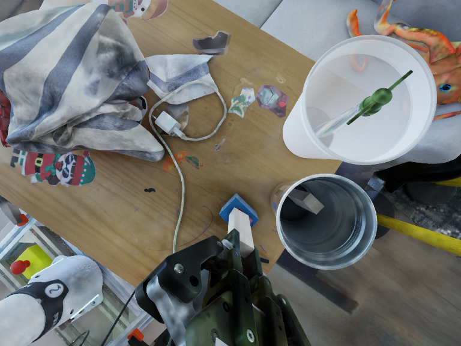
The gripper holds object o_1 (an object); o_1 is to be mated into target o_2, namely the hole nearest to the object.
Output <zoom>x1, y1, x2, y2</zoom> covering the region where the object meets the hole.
<zoom>190, 190, 290, 290</zoom>
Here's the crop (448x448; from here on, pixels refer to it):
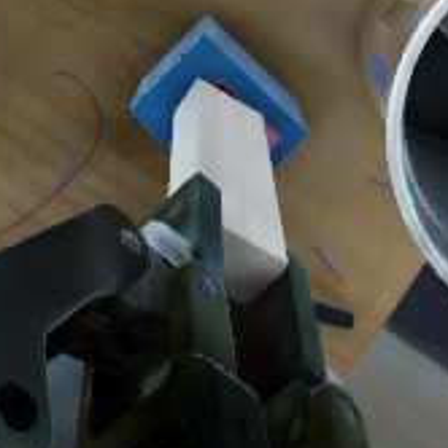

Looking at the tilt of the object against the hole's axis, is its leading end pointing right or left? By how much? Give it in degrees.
Left, 2 deg

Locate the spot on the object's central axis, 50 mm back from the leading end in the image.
(223, 201)

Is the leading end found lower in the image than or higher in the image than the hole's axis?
Higher

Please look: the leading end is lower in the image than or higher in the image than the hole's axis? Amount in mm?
Higher, 5.2 mm

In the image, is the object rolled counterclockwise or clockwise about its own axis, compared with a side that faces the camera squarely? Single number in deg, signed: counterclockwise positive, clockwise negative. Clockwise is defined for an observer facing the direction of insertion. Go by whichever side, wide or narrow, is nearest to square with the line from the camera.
-35

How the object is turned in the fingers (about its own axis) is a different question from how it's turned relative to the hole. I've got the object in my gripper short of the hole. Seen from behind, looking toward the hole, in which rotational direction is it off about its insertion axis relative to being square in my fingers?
Counter-clockwise

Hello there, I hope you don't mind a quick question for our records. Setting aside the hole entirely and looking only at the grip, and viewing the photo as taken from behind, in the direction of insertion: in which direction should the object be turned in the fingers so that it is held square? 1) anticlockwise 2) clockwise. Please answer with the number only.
2

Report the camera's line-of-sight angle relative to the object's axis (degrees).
26 deg

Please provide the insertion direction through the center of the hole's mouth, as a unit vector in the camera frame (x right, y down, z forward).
[0.05, -0.01, 1.00]

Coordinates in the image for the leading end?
(218, 113)

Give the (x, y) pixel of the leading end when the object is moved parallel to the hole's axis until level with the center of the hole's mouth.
(218, 110)

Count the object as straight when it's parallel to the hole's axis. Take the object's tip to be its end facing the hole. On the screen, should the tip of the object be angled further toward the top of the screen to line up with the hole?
No

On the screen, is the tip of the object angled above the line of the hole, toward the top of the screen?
Yes

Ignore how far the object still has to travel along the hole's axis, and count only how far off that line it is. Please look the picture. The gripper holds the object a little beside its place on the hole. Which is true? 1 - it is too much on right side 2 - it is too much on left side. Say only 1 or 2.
2

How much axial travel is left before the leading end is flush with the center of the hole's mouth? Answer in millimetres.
Can't tell exactly from this far: about 0 to 19 mm. A closer look would settle it.

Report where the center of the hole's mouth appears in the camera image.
(231, 126)

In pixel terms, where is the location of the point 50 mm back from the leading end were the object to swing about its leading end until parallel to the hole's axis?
(217, 163)

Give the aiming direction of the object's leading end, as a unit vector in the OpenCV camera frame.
[0.02, -0.22, 0.98]

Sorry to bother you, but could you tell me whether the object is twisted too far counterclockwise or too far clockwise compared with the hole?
Counterclockwise

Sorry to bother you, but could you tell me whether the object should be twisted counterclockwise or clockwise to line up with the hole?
Clockwise
